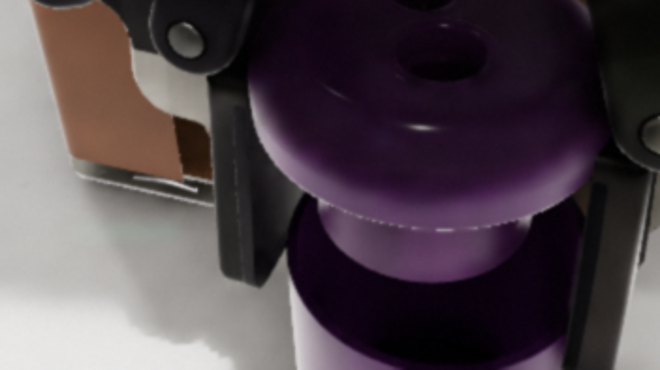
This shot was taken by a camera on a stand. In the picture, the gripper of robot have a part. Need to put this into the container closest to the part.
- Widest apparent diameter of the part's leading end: 214 px
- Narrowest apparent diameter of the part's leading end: 149 px
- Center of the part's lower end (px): [423, 201]
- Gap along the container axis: 6.3 mm
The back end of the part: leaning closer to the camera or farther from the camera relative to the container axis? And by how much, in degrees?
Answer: Farther, 4°
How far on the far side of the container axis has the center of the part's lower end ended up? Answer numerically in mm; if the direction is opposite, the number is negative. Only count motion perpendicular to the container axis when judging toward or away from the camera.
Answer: 1.7
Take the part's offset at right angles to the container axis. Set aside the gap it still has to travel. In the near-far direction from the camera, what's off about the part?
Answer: It's too far from the camera.
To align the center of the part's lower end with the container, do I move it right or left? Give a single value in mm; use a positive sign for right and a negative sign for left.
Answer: 2.3
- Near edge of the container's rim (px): [435, 364]
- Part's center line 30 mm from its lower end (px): [433, 25]
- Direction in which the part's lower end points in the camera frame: [0.05, 0.81, 0.59]
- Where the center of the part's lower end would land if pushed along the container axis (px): [422, 232]
